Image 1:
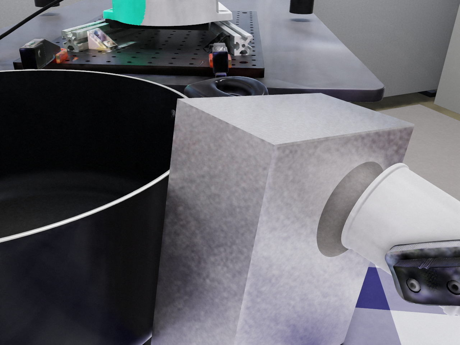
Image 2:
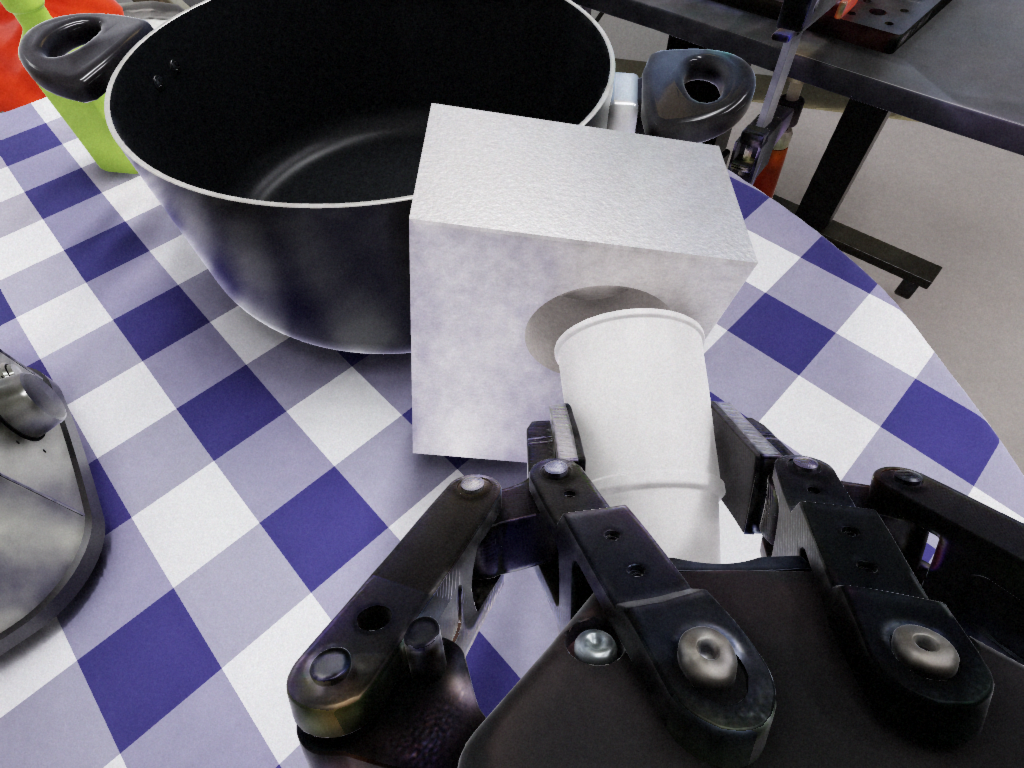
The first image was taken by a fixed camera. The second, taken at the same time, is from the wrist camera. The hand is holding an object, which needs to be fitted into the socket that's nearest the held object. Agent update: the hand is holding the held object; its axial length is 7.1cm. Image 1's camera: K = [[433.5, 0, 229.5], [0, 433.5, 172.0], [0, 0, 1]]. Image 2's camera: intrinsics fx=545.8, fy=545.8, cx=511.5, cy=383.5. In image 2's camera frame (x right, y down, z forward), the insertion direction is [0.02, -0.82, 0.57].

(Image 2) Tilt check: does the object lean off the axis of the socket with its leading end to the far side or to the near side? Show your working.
Leading end at (627, 345)
50 mm back along its center line: (647, 505)
If it were straight, that would be at (646, 495)
The difference has a component of 12.3 px to the far side
At about 1.43 px/mm, that's 12.3 / 1.43 = 8.6 mm
Its tail end leans asin(8.6 / 50) = 10° that way, so its leading end points to the near side
=> near side
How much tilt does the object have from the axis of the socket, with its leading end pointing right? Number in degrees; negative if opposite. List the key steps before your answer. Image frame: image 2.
Leading end at (627, 345)
50 mm back along its center line: (647, 505)
If it were straight, that would be at (646, 495)
The difference has a component of 0.9 px right
At about 3.81 px/mm, that's 0.9 / 3.81 = 0.2 mm
Its tail end leans asin(0.2 / 50) = 0° that way
=> 0
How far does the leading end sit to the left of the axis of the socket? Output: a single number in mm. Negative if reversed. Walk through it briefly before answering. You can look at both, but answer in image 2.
Leading end at (627, 345), socket at (599, 336)
Gap along the axis ≈ 5.2 mm
Pushed straight in, it lands at (626, 333)
Its miss has a component of 26.8 px right
Scale that way ≈ 3.17 px/mm
Offset = 26.8 / 3.17 = 8.5 mm
=> -8.5
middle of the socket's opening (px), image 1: (352, 210)
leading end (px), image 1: (374, 205)
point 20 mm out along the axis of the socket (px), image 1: (392, 231)
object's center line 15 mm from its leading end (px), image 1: (403, 225)
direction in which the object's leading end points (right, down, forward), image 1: [-0.66, -0.51, 0.55]
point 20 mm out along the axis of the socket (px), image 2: (604, 388)
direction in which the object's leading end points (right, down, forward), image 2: [-0.02, -0.91, 0.42]
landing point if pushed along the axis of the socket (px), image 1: (364, 200)
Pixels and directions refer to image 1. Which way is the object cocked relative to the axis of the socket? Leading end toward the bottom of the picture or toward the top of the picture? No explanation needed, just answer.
up
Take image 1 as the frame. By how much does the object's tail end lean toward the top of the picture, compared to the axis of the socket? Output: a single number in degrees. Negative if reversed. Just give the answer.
-7
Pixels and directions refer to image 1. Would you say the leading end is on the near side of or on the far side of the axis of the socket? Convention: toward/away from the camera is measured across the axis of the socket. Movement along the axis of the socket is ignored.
far side
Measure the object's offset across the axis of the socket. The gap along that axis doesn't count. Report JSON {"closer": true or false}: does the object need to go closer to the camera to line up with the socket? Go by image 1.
{"closer": true}
